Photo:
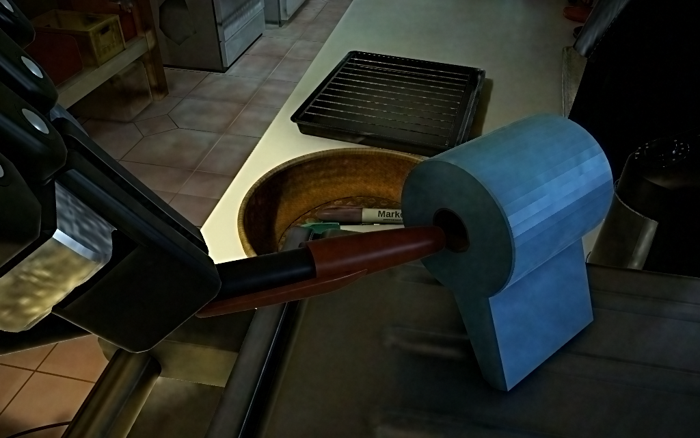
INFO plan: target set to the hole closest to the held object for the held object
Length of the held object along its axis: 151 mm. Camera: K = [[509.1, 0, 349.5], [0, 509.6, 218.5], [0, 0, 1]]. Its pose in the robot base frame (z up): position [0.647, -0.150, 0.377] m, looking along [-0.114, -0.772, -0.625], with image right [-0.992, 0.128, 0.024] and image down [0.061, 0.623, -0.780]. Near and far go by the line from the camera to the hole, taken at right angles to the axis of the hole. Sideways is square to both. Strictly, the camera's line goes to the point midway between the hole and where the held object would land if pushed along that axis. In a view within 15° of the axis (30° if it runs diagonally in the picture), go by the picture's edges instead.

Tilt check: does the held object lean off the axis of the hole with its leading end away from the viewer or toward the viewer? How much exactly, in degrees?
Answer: 1° toward
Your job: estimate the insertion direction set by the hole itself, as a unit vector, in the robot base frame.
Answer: [-0.86, -0.50, 0.00]
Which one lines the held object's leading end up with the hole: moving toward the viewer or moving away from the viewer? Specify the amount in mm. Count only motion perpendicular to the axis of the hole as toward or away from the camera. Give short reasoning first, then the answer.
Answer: Leading end at (438, 238), hole at (450, 231)
Gap along the axis ≈ 3.1 mm
Pushed straight in, it lands at (447, 233)
Its miss has a component of 4.2 px away from the viewer
Scale that way ≈ 2.42 px/mm
Offset = 4.2 / 2.42 = 1.7 mm
=> 1.7 mm toward
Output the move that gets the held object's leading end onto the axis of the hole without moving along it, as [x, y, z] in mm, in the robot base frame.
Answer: [-0.5, 0.8, 1.4]
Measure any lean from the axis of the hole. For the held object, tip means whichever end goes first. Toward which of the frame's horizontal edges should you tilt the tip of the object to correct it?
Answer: Toward the top edge
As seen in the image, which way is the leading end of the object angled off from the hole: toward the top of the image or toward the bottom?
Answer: bottom
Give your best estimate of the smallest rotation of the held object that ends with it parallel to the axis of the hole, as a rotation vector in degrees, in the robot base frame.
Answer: [-4, 7, 11]
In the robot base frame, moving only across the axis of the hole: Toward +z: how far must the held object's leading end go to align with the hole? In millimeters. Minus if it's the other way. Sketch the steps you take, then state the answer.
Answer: Move toward the bottom of the picture ≈ -0.1 mm, along [-0.41, 0.69, -0.60]
Move away from the viewer ≈ -1.7 mm, along [0.30, -0.51, -0.80]
z: -0.1 × -0.6 + -1.7 × -0.8 = 1.4 mm
=> 1.4
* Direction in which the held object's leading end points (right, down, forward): [0.89, -0.15, 0.44]
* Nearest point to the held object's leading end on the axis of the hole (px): (442, 235)
